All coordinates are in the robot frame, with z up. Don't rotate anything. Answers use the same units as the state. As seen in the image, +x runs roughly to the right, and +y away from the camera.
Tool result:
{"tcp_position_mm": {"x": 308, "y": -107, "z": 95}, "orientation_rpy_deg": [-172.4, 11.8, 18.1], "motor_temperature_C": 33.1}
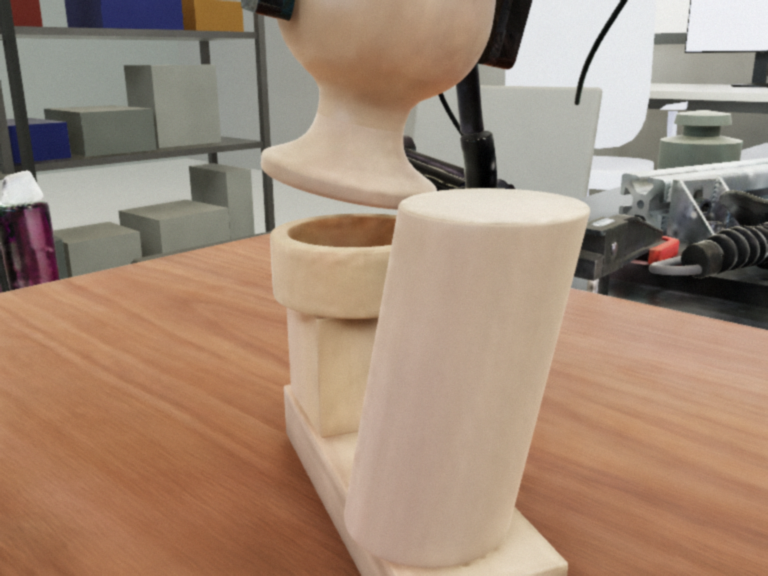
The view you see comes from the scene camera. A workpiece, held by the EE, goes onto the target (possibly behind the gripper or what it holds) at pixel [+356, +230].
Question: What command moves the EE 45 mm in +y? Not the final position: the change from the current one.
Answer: {"x": 0, "y": 45, "z": 0}

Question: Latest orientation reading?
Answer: [-172.4, 11.8, 18.1]

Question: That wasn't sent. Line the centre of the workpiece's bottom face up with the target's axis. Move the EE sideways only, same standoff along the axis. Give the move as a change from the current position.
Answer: {"x": 2, "y": -4, "z": 0}
